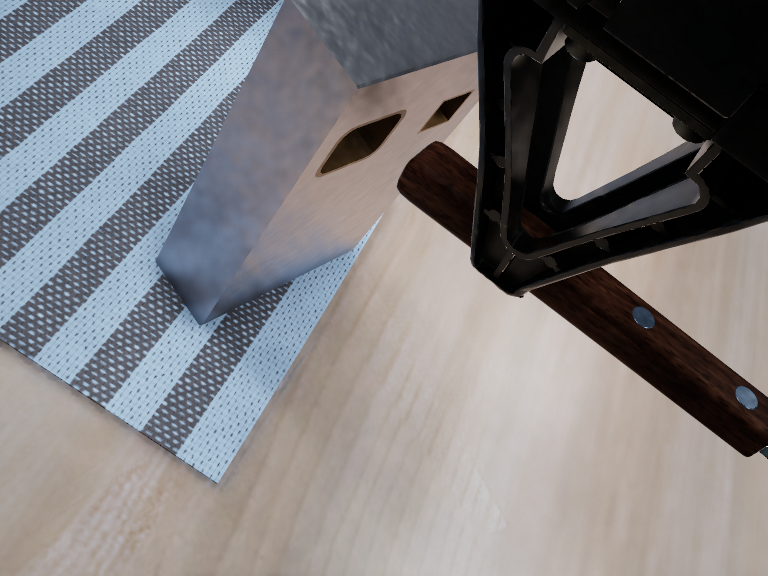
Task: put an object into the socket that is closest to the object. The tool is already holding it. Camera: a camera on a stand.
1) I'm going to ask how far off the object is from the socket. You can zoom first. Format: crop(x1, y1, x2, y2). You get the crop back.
crop(280, 30, 500, 250)
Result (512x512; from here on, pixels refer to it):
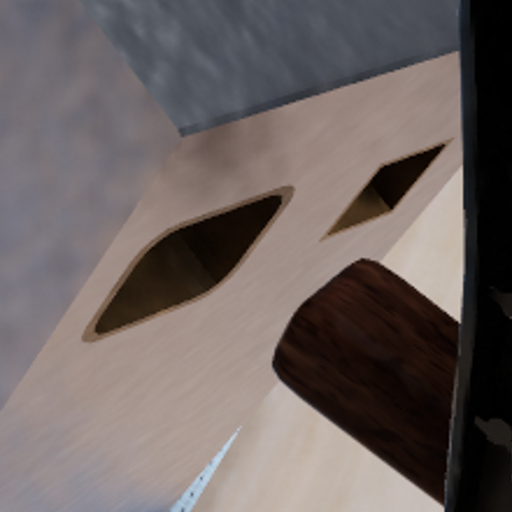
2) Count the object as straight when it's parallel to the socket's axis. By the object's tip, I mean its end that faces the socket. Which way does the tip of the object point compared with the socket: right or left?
Left
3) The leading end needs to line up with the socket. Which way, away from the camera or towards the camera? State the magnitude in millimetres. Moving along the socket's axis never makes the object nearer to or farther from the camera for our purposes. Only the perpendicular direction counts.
towards, 4.5 mm
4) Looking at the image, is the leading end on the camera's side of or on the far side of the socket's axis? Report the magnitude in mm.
far side, 4.5 mm
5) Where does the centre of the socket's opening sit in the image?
(188, 264)
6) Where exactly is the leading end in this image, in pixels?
(312, 308)
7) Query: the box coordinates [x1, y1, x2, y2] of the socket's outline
[82, 186, 295, 342]
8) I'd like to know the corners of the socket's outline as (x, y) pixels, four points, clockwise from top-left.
(154, 237), (295, 186), (218, 288), (82, 342)
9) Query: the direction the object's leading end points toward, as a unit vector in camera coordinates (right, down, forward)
[-0.77, -0.62, 0.13]
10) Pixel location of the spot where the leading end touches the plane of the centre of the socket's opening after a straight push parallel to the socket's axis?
(253, 230)
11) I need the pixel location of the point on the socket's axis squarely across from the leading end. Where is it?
(248, 343)
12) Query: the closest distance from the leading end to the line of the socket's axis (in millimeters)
8.5 mm
